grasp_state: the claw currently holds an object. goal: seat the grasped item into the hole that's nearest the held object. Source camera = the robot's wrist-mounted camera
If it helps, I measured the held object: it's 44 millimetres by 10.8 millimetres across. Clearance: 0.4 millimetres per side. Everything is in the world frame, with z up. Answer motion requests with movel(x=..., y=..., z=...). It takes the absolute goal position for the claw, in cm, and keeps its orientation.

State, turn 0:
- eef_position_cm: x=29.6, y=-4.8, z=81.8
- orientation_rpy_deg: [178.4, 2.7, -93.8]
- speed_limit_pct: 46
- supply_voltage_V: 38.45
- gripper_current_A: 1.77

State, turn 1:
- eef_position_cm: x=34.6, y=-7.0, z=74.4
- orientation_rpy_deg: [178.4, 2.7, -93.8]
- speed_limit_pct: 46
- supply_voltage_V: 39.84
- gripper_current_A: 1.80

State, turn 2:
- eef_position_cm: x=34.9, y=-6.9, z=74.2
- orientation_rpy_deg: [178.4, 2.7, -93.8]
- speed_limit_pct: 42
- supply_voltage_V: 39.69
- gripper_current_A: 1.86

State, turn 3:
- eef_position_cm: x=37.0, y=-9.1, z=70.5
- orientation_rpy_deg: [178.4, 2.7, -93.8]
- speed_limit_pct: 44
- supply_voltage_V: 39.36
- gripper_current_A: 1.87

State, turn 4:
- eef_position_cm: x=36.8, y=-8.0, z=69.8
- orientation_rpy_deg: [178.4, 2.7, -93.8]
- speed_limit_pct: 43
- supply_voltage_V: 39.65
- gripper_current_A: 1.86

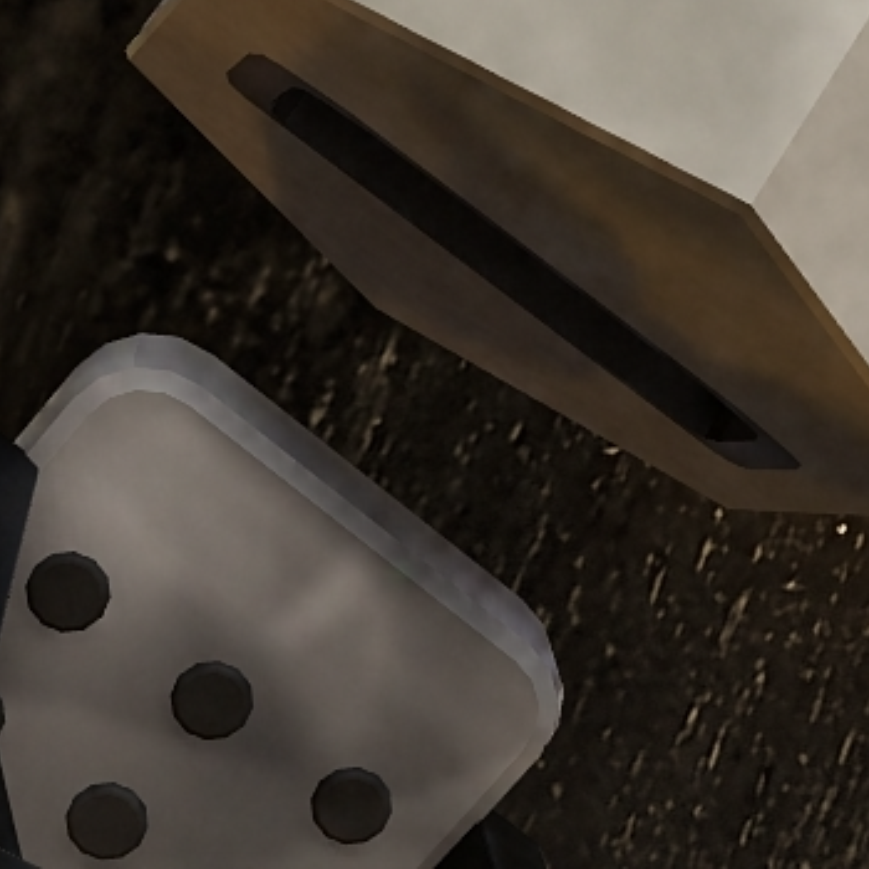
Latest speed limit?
43%
